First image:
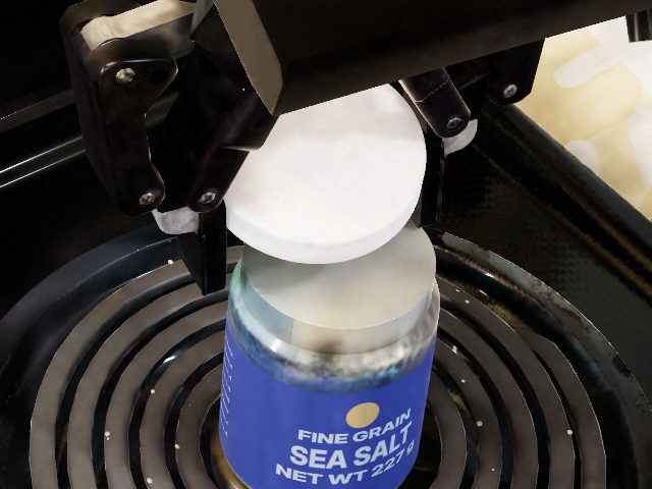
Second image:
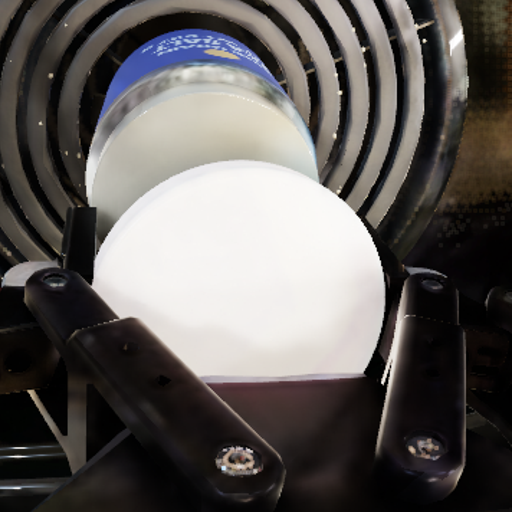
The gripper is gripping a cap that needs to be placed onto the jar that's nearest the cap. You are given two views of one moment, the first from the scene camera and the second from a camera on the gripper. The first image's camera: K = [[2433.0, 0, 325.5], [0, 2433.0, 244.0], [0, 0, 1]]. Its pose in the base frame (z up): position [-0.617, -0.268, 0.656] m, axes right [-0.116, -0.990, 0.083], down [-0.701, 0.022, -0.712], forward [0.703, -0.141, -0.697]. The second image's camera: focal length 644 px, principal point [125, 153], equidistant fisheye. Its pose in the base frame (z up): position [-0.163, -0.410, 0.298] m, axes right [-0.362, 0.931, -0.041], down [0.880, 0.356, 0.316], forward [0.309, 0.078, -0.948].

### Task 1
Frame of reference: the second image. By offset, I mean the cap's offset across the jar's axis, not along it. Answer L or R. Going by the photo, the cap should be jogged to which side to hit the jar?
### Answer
L
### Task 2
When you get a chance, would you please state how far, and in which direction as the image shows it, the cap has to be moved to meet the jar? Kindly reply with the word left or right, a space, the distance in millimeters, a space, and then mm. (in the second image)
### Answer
left 1.4 mm
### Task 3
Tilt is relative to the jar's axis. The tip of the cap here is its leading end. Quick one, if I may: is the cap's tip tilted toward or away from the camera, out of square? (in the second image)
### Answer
Away
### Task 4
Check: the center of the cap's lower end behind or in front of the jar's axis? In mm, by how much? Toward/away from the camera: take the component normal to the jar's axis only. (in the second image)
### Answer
behind, 14.3 mm
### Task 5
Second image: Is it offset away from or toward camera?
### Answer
Away
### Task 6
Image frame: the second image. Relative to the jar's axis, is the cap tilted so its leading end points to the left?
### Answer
yes
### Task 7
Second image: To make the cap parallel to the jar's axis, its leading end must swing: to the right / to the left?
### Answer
right
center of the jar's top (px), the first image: [339, 256]
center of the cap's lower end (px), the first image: [311, 168]
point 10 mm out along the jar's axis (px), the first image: [342, 232]
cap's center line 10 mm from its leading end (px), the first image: [314, 149]
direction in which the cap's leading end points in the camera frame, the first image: [-0.11, 0.52, 0.84]
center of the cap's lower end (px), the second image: [233, 305]
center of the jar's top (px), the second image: [206, 205]
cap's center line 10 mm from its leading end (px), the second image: [242, 320]
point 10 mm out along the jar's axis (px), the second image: [210, 221]
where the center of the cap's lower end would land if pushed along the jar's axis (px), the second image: [222, 253]
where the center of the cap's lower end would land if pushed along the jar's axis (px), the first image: [304, 231]
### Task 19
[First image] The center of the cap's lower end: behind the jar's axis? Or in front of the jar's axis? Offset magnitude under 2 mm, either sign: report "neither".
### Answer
behind
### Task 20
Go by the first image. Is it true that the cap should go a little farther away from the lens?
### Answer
No
